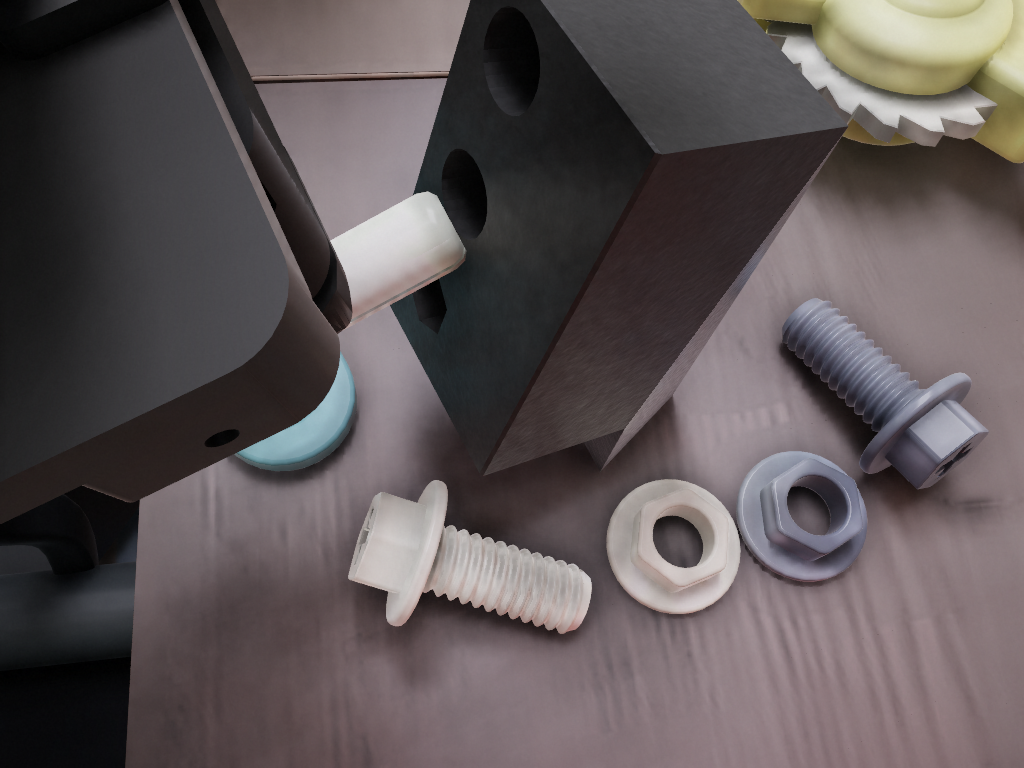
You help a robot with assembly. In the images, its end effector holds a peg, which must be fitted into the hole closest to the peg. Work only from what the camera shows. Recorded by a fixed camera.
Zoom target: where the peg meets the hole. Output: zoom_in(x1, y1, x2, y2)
zoom_in(300, 50, 540, 290)
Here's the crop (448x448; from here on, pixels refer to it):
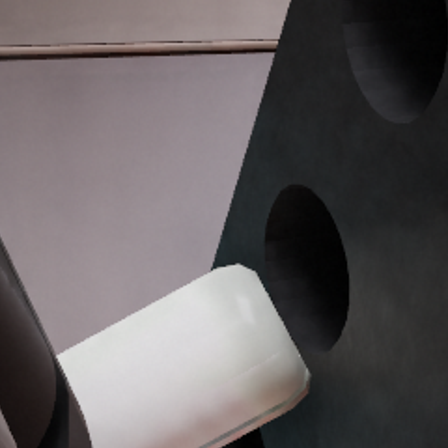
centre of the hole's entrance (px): [305, 270]
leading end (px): [283, 324]
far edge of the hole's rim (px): [266, 277]
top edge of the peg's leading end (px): [247, 257]
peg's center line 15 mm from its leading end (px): [142, 400]
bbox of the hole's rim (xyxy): [264, 184, 349, 354]
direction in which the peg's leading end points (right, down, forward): [0.88, -0.47, -0.03]
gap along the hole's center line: 3 mm
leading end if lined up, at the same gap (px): [276, 275]
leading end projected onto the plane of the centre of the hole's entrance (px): [312, 319]

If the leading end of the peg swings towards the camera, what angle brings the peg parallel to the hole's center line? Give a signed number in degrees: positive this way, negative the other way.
-28

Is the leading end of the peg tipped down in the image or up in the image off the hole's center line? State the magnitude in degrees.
up, 19 deg
